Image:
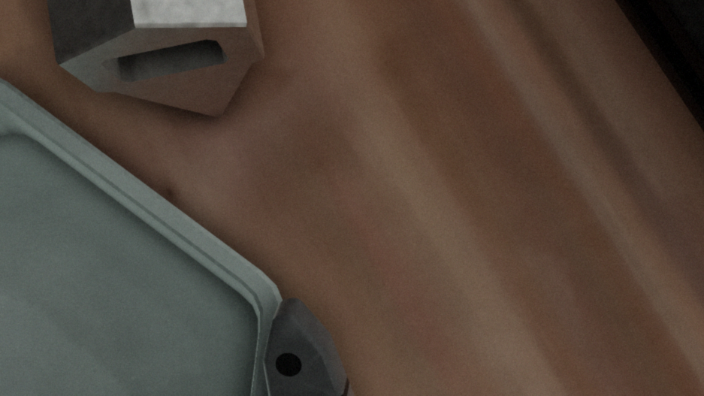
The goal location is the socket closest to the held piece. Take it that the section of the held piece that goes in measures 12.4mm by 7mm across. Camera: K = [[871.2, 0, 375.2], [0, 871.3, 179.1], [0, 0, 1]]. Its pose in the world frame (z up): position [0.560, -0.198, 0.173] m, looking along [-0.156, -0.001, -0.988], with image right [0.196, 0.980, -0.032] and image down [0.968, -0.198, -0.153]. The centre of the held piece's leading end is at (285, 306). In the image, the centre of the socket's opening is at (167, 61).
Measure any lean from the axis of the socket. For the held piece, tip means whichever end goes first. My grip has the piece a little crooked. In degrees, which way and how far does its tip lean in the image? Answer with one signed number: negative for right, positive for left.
6°

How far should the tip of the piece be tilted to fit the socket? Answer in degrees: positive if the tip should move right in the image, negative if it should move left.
+6°

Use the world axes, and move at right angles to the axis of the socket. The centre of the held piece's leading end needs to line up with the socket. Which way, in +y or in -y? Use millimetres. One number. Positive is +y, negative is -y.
-11.4

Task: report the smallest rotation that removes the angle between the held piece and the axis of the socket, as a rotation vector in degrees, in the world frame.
[0, -25, -2]

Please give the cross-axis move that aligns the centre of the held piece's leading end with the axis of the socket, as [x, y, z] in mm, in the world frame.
[0.0, -11.4, 1.0]

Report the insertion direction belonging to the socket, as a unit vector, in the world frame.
[-1.00, 0.00, 0.00]

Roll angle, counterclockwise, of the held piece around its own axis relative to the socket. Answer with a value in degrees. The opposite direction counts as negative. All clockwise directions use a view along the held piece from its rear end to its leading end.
8

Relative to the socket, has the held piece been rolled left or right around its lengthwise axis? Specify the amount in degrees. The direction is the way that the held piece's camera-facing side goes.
left, 8°

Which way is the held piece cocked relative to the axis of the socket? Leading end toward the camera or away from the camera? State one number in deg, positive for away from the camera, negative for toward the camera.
-24

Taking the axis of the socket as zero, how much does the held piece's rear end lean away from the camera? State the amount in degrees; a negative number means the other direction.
24

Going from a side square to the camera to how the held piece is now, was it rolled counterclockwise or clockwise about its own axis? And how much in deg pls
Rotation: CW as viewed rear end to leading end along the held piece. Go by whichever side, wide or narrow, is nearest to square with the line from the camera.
counterclockwise, 16°
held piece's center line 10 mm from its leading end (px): (301, 363)
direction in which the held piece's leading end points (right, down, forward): [-0.22, -0.94, -0.27]
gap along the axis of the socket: 41.3 mm
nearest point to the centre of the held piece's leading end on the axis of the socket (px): (210, 321)
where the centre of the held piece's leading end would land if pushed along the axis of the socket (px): (239, 49)
